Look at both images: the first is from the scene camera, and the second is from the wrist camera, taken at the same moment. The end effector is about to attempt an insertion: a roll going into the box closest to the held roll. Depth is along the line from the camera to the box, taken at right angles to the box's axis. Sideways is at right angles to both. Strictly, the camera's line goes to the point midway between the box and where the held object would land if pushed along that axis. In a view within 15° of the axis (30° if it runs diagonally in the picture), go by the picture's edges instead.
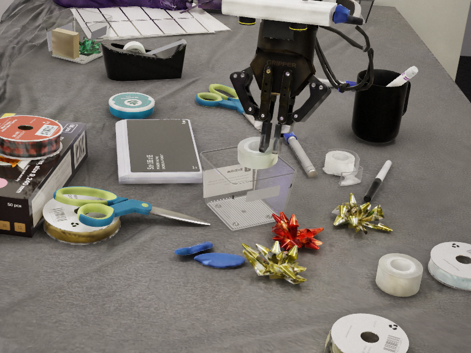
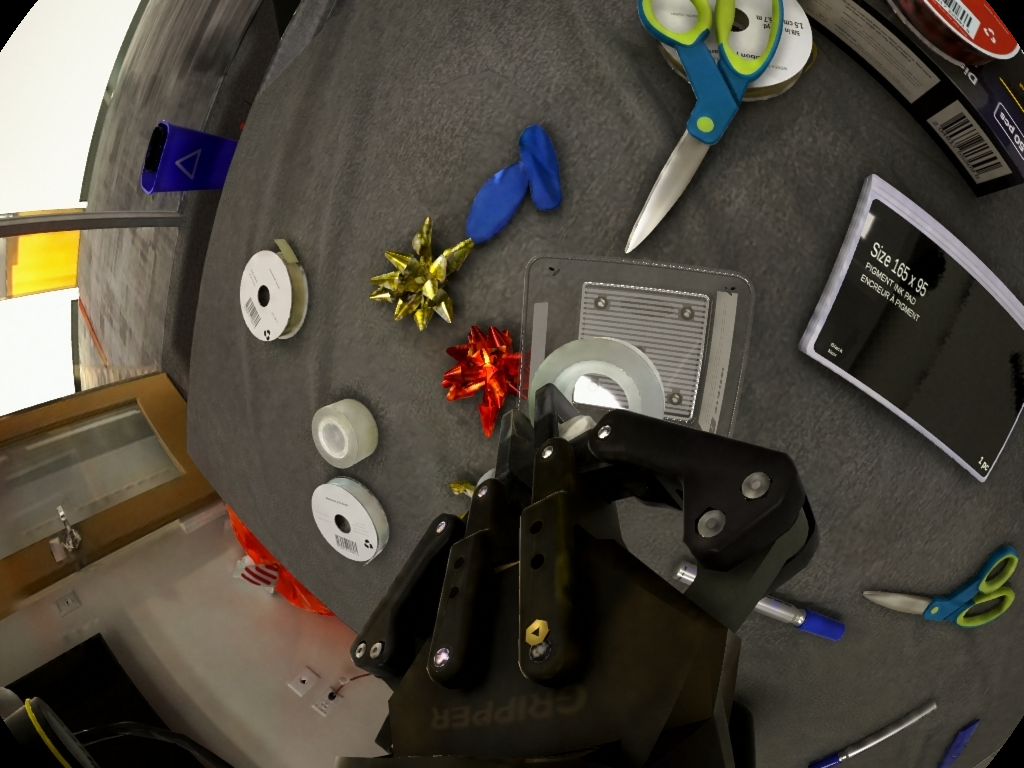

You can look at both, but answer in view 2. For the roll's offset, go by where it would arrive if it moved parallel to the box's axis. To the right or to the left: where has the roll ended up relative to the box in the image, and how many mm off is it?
To the left, 5.1 mm
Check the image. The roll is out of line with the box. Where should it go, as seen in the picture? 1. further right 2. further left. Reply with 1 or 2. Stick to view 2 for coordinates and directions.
1
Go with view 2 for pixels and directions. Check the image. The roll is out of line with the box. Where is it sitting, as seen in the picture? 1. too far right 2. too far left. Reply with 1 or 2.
2
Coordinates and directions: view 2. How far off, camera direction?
12.1 mm too far from the camera.
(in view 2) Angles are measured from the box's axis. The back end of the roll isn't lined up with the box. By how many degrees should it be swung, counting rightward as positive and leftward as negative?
+3°
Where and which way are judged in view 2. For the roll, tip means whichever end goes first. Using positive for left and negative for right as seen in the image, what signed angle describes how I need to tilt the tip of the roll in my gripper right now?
3°
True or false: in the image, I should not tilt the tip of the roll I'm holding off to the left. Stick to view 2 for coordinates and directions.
False
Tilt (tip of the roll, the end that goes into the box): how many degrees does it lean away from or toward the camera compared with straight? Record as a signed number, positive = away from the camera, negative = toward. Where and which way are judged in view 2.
5°
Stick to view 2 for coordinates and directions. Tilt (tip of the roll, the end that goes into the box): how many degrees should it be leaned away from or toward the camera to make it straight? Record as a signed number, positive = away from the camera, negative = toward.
-5°
